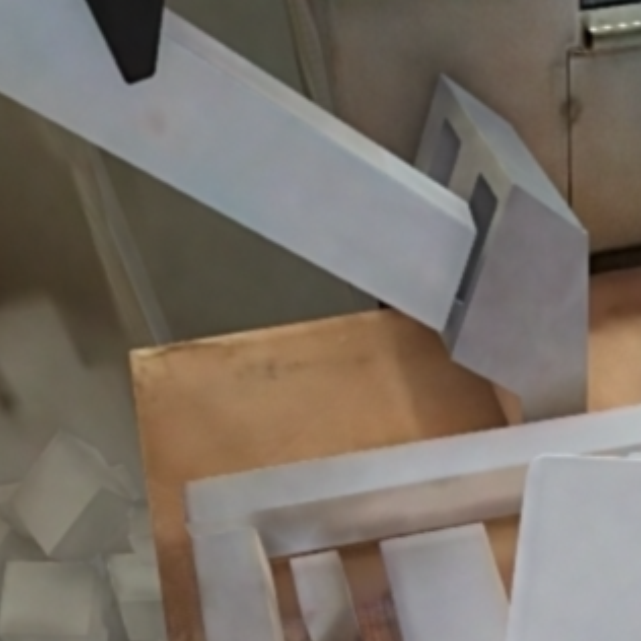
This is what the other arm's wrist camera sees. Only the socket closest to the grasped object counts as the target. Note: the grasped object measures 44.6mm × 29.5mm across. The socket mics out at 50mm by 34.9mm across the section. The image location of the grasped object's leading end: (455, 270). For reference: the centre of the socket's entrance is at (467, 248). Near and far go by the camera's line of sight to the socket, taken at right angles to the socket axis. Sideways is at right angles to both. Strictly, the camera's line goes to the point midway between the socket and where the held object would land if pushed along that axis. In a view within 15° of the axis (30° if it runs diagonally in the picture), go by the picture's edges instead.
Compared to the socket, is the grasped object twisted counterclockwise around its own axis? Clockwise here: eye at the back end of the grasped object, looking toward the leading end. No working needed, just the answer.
No
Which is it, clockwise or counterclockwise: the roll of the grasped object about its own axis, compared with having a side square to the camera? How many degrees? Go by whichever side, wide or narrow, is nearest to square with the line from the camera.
Clockwise, 17°
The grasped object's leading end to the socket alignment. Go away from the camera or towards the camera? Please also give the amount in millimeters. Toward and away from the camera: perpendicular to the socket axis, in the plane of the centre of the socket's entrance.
Unclear from this view: probably between 12.0 mm towards and 0.0 mm. I'd look again from closer, or from another side.
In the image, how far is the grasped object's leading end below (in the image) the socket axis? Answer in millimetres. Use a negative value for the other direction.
9.9
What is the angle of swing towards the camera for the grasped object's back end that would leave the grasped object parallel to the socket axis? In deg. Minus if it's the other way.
5
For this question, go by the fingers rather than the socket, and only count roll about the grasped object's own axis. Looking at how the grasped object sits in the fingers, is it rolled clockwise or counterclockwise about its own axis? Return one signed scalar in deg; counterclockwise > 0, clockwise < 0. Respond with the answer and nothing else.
-1
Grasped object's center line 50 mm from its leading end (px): (355, 210)
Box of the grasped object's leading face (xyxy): [435, 203, 478, 334]
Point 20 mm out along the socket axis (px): (429, 225)
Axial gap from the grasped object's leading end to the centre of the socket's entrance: 1.7 mm
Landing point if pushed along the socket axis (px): (458, 272)
